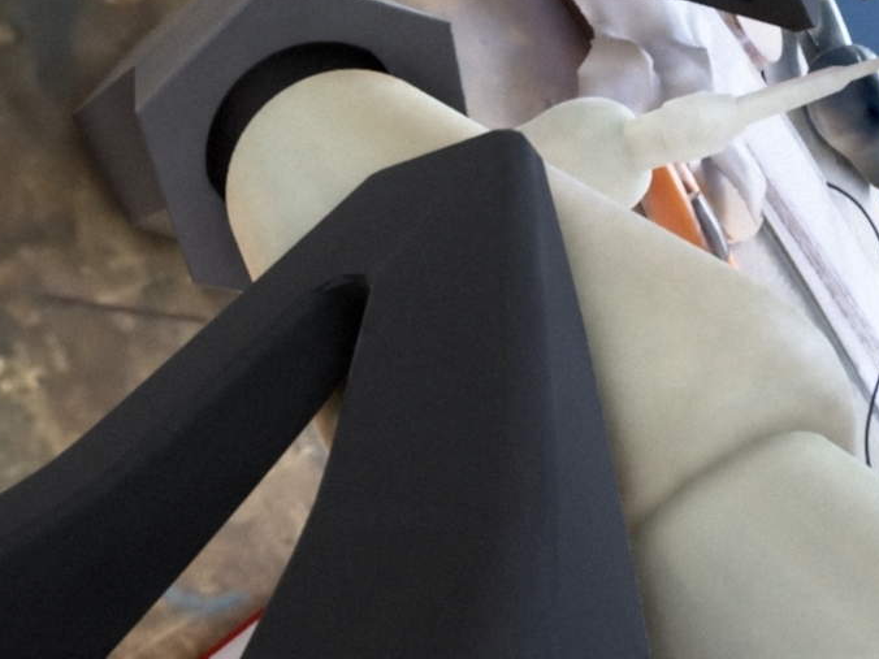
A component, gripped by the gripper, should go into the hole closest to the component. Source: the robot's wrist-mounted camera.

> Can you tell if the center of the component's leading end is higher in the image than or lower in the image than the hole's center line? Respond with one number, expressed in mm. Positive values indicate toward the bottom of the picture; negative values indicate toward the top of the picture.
1.9
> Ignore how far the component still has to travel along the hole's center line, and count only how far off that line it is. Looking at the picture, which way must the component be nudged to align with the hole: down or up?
Up
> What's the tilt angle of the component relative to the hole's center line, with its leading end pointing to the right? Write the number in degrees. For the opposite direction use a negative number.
-1
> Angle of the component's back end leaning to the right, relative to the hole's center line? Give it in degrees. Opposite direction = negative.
1
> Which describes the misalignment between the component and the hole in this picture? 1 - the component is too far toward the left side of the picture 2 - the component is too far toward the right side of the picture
2
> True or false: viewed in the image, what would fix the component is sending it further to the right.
False
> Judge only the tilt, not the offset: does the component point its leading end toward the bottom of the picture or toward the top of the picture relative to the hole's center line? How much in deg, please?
down, 1 deg
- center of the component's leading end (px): (343, 184)
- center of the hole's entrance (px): (321, 156)
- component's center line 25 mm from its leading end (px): (405, 255)
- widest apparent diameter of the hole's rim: 230 px
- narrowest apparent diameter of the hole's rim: 214 px
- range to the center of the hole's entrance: 11.5 cm
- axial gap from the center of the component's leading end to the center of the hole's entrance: 7.2 mm
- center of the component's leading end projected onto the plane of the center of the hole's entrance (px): (330, 167)
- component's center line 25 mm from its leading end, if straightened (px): (403, 258)
